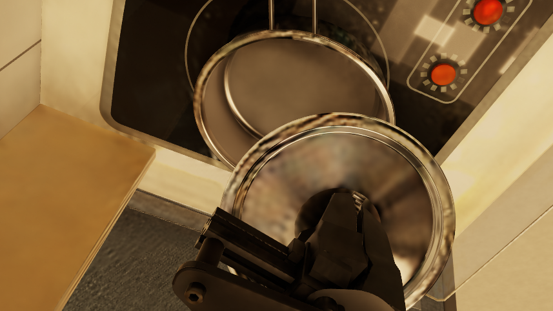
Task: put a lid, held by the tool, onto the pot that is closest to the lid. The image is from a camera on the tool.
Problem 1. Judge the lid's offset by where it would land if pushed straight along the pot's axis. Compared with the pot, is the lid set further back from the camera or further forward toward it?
Further back

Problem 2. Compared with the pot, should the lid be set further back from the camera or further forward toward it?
Further forward

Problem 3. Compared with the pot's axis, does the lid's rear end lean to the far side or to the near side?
Near side

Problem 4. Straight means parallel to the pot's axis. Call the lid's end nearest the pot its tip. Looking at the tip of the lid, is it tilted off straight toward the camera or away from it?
Away

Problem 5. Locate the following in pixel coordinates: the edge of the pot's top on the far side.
(282, 193)

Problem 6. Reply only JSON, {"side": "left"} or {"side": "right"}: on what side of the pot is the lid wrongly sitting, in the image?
{"side": "right"}

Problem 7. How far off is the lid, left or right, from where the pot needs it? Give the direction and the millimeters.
28.8 mm right

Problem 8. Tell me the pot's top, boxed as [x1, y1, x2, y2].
[192, 30, 395, 195]

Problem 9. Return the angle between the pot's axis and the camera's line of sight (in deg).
39°

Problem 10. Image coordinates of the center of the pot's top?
(292, 124)

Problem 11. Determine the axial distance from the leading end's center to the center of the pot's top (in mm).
44.1 mm

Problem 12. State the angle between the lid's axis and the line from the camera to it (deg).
25°

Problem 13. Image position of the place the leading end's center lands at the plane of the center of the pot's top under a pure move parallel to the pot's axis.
(345, 157)

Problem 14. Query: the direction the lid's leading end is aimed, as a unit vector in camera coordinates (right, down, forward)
[-0.02, -0.21, 0.98]

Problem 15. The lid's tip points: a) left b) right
a

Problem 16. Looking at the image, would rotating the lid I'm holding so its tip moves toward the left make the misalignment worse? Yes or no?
Yes

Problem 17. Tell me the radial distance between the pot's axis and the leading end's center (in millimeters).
32.4 mm
